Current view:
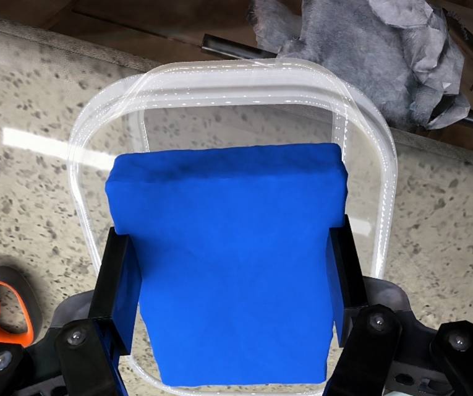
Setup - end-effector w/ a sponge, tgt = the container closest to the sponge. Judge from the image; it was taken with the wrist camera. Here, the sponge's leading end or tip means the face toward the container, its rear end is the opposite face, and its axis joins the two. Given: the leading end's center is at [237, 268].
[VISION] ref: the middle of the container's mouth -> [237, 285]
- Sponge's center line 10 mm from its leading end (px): [236, 287]
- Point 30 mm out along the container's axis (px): [233, 340]
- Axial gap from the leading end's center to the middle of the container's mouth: 14.8 mm
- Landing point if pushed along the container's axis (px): [239, 243]
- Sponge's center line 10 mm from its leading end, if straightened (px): [235, 287]
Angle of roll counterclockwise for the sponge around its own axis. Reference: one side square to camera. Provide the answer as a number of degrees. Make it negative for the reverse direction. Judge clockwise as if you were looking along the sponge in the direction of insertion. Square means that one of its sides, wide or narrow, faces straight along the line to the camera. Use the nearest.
5
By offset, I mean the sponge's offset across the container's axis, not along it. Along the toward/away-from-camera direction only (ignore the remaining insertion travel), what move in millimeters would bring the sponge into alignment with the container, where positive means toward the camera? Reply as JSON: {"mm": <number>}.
{"mm": -25.0}
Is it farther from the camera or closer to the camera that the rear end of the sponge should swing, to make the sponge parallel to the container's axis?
Closer
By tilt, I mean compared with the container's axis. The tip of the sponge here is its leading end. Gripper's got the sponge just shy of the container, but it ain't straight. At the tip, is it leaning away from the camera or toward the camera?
Toward
